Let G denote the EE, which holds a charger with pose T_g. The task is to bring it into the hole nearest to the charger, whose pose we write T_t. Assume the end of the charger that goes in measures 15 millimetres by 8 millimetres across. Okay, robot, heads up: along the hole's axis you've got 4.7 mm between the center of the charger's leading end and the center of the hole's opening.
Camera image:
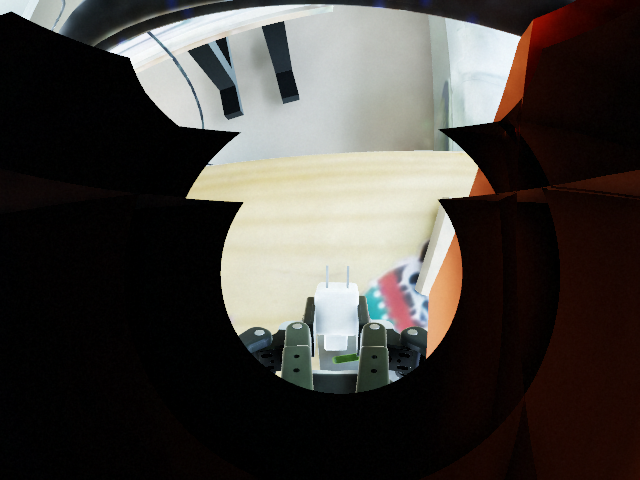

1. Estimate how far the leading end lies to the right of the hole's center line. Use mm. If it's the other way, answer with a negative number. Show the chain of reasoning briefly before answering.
Leading end at (335, 348), hole at (346, 358)
Gap along the axis ≈ 4.7 mm
Pushed straight in, it lands at (336, 354)
Its miss has a component of 9.8 px to the left
Scale that way ≈ 1.53 px/mm
Offset = 9.8 / 1.53 = 6.4 mm
So: -6.4
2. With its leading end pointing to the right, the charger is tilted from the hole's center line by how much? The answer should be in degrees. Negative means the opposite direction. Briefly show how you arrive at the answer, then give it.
Leading end at (335, 348)
50 mm back along its center line: (337, 275)
If it were straight, that would be at (326, 276)
The difference has a component of 11.1 px to the right
At about 1.63 px/mm, that's 11.1 / 1.63 = 6.8 mm
Its rear end leans asin(6.8 / 50) = 8° that way, so its leading end points to the left
So: -8
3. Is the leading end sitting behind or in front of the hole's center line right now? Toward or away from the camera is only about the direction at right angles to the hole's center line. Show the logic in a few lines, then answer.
Leading end at (335, 348), hole at (346, 358)
Gap along the axis ≈ 4.7 mm
Pushed straight in, it lands at (336, 354)
Its miss has a component of 4.8 px away from the viewer
Scale that way ≈ 0.72 px/mm
Offset = 4.8 / 0.72 = 6.7 mm
So: behind
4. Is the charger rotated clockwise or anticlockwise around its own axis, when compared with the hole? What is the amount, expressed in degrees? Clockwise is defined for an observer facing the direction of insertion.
clockwise, 7°
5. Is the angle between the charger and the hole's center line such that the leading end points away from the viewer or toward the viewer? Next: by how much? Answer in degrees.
away, 1°
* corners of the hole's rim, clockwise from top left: (333, 357), (357, 353), (359, 359), (334, 363)
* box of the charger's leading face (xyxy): [323, 345, 346, 351]
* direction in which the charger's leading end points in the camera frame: [-0.01, 0.99, 0.12]
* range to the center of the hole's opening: 19.6 cm
